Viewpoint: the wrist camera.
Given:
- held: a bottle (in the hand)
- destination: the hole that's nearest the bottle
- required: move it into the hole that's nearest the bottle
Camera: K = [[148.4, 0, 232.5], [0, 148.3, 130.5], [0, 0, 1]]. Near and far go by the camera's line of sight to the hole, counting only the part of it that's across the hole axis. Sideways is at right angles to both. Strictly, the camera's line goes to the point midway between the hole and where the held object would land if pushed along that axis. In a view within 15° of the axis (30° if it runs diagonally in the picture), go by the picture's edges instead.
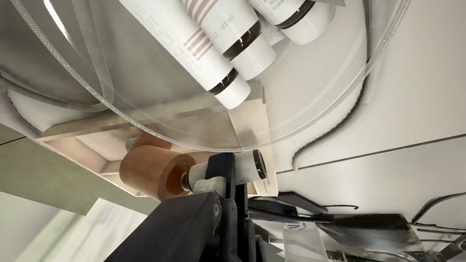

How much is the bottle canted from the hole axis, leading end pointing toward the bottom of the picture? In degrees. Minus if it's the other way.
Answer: +25.7
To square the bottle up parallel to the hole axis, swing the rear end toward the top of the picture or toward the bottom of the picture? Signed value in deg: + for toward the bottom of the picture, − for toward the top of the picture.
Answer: +25.7
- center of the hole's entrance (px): (180,178)
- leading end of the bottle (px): (186,181)
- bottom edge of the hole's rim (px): (172,195)
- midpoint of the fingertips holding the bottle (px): (228,164)
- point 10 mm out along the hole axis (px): (188,181)
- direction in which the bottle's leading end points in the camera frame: [-0.92, 0.30, 0.26]
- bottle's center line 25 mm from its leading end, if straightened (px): (209,189)
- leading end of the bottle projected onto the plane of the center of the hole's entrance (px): (180,179)
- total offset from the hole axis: 1 mm
